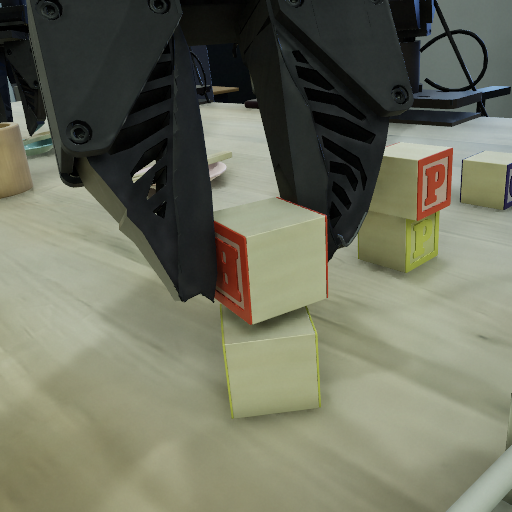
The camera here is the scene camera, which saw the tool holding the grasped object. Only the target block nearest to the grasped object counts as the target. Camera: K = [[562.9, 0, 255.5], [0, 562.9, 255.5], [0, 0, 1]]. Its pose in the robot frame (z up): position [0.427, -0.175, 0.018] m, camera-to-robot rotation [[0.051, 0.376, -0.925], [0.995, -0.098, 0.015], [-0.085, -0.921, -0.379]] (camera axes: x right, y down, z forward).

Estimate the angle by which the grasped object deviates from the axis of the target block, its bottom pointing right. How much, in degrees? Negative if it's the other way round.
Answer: -1.3
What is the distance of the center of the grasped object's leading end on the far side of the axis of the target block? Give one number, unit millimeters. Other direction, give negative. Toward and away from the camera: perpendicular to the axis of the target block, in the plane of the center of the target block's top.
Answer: 3.8
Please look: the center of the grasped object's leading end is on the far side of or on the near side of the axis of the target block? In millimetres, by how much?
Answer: far side, 3.8 mm
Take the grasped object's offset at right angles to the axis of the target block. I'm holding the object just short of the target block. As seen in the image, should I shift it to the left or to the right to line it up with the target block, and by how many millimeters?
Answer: To the left, 1.2 mm
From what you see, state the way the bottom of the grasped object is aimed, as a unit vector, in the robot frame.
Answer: [0.00, -0.02, -1.00]
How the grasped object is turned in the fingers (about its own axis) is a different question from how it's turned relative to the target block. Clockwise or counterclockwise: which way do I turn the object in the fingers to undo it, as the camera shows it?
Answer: clockwise
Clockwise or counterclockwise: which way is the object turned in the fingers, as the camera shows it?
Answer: counterclockwise
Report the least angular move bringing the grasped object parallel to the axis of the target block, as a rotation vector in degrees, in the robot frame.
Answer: [1, 0, 0]
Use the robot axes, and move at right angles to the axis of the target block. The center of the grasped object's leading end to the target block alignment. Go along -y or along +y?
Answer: -y
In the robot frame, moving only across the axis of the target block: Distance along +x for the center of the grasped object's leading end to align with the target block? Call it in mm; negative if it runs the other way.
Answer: 3.7
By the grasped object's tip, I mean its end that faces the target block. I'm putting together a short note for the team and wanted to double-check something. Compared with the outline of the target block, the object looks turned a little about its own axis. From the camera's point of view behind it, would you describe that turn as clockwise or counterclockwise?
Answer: Counterclockwise
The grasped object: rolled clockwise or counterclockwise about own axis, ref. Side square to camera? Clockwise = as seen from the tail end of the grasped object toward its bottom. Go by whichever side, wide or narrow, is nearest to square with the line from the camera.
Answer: counterclockwise
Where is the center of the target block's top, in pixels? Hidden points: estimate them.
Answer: (265, 317)
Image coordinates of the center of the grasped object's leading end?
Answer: (266, 295)
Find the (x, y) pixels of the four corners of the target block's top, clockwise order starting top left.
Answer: (219, 303), (302, 293), (318, 333), (221, 344)
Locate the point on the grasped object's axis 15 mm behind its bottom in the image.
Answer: (264, 254)
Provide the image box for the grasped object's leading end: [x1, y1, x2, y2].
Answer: [208, 271, 328, 325]
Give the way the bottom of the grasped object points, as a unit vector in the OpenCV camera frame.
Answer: [0.06, 0.93, 0.37]
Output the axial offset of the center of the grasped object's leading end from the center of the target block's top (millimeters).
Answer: 6.0 mm
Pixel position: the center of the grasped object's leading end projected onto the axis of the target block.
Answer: (263, 301)
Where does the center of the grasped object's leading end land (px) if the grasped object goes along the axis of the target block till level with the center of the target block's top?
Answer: (268, 311)
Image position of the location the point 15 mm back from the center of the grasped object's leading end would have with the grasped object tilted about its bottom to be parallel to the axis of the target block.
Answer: (263, 255)
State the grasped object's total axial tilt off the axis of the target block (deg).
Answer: 1.4°
